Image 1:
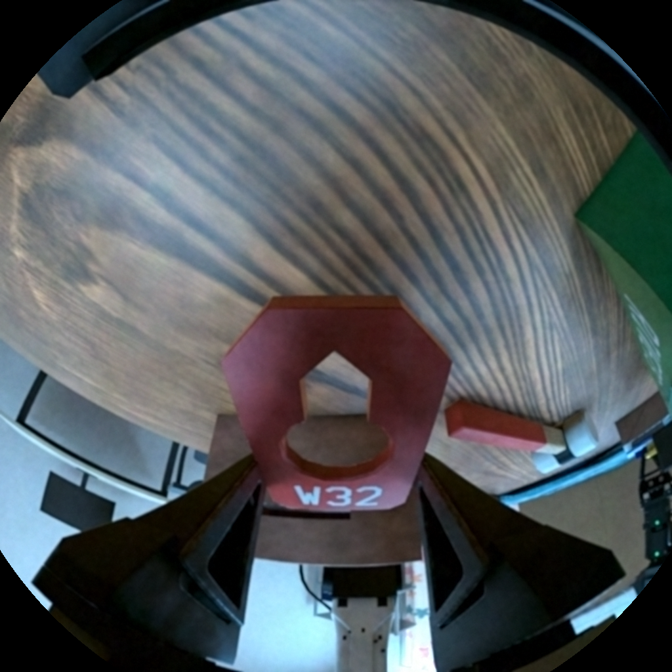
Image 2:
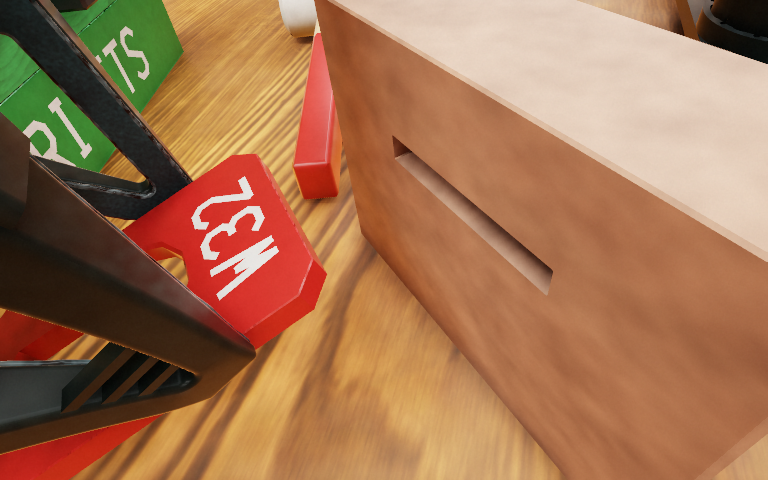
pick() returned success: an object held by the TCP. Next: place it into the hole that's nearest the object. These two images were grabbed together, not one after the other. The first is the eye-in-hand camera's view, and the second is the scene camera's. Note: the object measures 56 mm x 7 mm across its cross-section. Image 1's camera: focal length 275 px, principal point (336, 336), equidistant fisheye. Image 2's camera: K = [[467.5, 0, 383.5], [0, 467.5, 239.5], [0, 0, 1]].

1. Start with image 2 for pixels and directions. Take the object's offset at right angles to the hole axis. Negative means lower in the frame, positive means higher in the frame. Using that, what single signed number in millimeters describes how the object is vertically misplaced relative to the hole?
+16.6 mm
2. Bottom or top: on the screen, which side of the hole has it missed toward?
top
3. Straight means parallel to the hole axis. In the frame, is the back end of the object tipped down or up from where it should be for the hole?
down
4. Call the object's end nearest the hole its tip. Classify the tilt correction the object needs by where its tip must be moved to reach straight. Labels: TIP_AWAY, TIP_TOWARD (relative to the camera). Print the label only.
TIP_AWAY
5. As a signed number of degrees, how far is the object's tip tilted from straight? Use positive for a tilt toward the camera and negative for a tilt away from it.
+15°
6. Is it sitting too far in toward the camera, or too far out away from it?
Too far out away from it
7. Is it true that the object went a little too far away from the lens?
Yes
